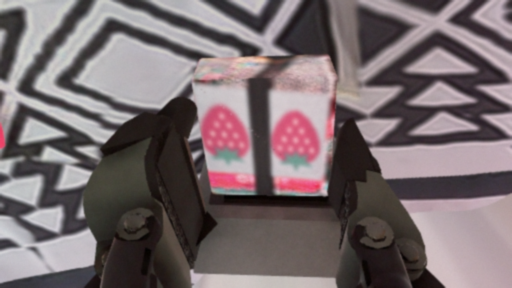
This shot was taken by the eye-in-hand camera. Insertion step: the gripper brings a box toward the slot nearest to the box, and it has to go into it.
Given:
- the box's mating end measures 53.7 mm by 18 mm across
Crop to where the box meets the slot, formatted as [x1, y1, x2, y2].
[140, 0, 390, 250]
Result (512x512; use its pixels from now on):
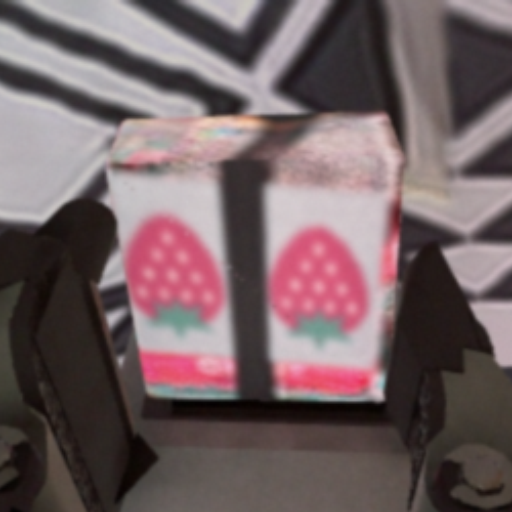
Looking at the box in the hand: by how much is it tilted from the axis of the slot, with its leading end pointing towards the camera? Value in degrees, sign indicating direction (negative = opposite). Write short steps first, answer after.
If it were straight, the box would be seen about 54° from end-on
It's seen about 45° from end-on
Its back end leans 54 - 45 = 9° closer to the camera, so its leading end points farther from the camera
Final answer: -9
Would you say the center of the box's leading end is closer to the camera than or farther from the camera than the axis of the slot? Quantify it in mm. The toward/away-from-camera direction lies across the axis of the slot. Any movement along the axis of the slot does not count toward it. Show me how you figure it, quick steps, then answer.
Leading end at (266, 372), slot at (282, 392)
Gap along the axis ≈ 6.7 mm
Pushed straight in, it lands at (265, 395)
Its miss has a component of 4.7 px closer to the camera
Scale that way ≈ 2.63 px/mm
Offset = 4.7 / 2.63 = 1.8 mm
Final answer: closer, 1.8 mm
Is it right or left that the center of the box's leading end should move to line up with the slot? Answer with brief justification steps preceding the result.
Leading end at (266, 372), slot at (282, 392)
Gap along the axis ≈ 6.7 mm
Pushed straight in, it lands at (265, 395)
Its miss has a component of 17.4 px left
Scale that way ≈ 4.25 px/mm
Offset = 17.4 / 4.25 = 4.1 mm
Final answer: right
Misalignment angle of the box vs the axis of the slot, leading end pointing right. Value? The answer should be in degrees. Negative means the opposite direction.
0
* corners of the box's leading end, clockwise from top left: (155, 344), (376, 348), (388, 403), (146, 399)
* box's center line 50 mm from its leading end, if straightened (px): (278, 162)
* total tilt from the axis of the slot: 8 degrees
